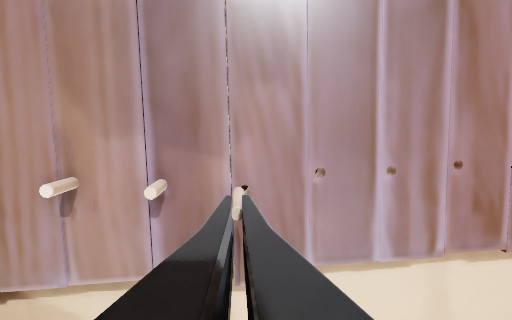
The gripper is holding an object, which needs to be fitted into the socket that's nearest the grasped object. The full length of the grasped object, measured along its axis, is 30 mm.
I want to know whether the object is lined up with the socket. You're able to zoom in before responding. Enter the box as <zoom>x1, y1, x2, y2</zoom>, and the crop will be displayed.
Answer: <zoom>190, 180, 290, 280</zoom>
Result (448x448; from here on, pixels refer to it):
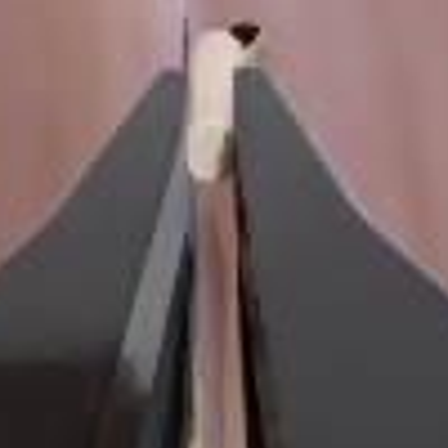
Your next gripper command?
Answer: Tilt the object's rear end 3° right and 4° toward the top of the picture, pivoting on its leading end. Move the object 3.4 mm right and 0.5 mm toward the bottom of the picture. Then push it straight in.
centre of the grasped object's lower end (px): (216, 54)
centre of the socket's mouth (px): (244, 47)
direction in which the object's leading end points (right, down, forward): [-0.05, -0.16, 0.99]
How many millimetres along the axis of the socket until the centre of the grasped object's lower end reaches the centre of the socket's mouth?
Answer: Hard to tell when looking along the axis: probably 4 to 18 mm. A side view would help.
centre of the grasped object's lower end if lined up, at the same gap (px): (248, 58)
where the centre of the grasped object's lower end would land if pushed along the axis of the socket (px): (214, 43)
